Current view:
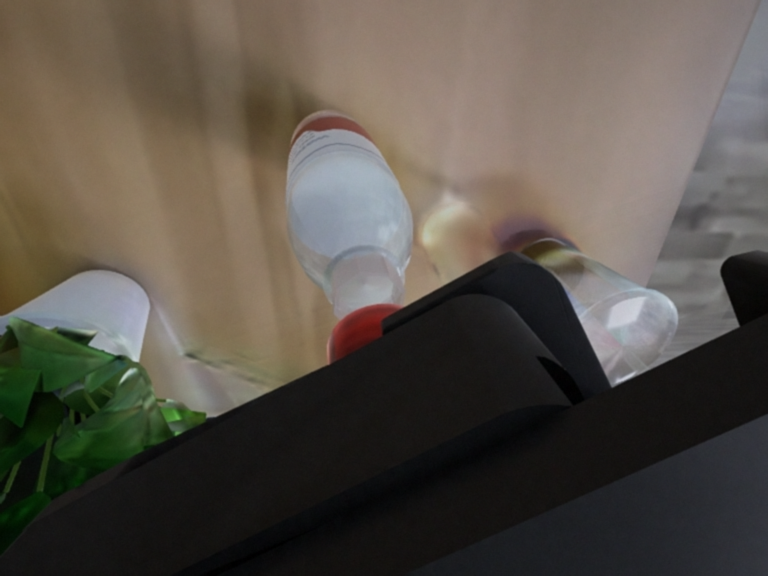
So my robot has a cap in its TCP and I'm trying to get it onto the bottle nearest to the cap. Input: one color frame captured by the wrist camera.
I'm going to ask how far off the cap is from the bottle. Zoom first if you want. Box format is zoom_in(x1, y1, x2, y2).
zoom_in(250, 200, 470, 420)
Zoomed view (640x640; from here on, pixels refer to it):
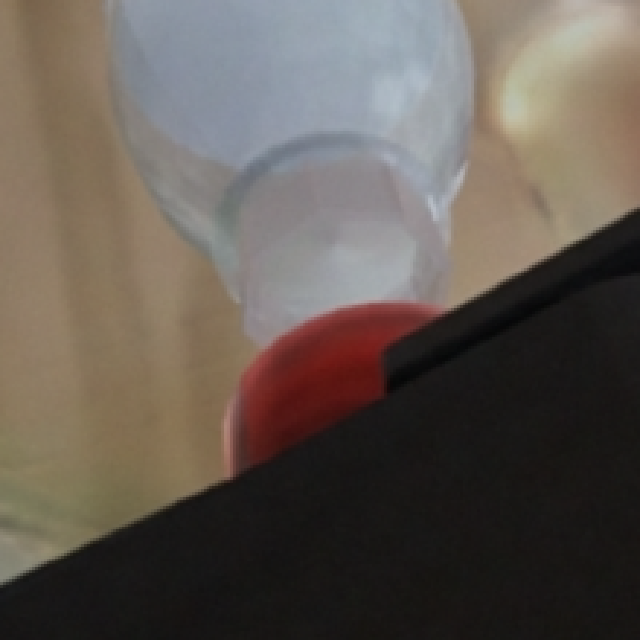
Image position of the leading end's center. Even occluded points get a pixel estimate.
(379, 427)
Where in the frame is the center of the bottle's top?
(347, 300)
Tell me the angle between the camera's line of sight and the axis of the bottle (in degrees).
35°
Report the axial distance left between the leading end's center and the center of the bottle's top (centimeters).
2.73 cm
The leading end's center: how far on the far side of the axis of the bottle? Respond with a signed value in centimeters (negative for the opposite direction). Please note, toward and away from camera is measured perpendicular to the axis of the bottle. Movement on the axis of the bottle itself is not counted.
-0.21
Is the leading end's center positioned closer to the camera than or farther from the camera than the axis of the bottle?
closer
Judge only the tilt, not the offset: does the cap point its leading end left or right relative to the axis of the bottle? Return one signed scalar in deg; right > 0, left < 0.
1
